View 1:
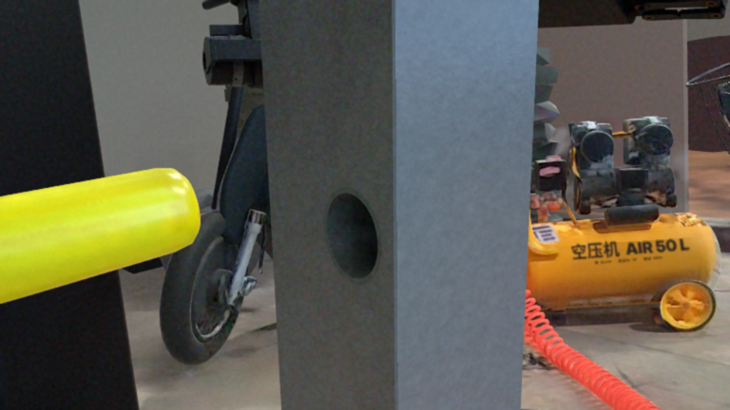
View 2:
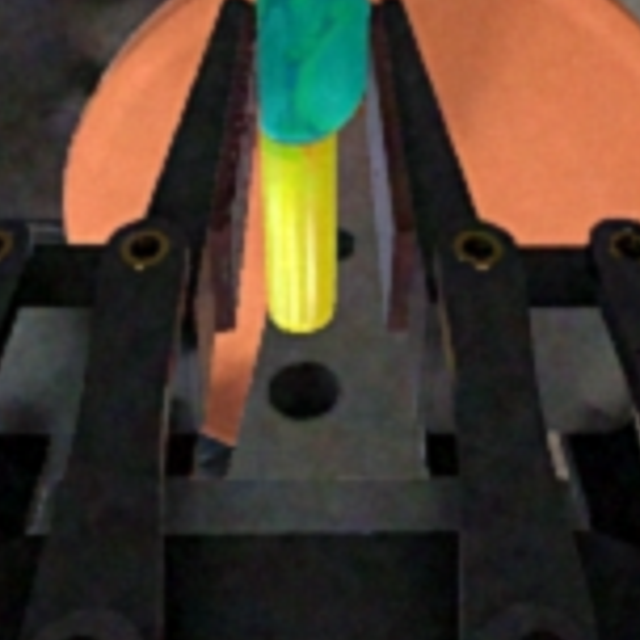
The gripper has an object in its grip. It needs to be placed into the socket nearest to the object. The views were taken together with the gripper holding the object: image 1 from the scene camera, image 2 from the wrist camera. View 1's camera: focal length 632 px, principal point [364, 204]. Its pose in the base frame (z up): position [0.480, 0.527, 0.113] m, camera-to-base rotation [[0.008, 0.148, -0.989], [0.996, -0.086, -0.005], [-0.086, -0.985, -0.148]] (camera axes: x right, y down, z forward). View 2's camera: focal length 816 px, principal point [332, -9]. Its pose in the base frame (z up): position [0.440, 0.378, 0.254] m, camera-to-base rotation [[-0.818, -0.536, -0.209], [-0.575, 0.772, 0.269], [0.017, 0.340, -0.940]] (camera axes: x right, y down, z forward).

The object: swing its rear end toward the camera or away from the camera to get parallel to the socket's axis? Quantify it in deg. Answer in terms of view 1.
1° toward
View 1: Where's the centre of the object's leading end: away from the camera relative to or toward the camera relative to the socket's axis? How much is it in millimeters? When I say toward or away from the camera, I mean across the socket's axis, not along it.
1.5 mm toward
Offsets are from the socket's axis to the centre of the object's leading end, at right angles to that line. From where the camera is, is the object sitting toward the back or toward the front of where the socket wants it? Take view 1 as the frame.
front
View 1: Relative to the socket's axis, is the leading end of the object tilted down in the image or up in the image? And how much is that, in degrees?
4° up
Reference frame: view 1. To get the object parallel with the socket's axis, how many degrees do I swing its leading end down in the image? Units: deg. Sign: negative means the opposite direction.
4
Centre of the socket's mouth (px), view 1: [350, 236]
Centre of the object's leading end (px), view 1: [191, 203]
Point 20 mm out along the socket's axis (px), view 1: [270, 254]
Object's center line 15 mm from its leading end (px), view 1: [108, 223]
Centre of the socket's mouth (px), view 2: [304, 390]
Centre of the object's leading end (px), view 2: [302, 319]
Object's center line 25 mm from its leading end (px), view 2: [300, 226]
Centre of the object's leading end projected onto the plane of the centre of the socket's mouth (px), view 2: [306, 429]
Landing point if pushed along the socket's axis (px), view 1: [343, 179]
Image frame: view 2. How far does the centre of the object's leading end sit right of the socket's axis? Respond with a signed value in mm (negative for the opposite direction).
0.2
